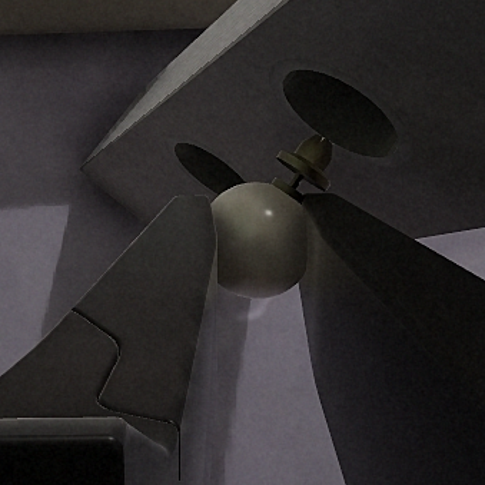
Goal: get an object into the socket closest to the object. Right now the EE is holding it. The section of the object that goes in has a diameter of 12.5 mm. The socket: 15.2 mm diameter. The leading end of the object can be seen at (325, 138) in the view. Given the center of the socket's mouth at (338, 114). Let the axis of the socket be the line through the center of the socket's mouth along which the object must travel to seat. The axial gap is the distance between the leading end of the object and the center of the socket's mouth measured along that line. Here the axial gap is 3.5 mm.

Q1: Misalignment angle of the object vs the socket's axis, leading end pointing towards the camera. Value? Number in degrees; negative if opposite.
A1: 17
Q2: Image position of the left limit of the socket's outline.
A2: (283, 78)
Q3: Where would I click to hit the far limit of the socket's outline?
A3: (323, 136)
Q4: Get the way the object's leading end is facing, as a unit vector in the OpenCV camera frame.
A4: [0.57, -0.81, 0.08]
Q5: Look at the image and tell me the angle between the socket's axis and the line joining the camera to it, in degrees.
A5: 64
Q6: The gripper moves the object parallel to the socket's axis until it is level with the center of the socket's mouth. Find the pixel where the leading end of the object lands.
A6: (340, 115)
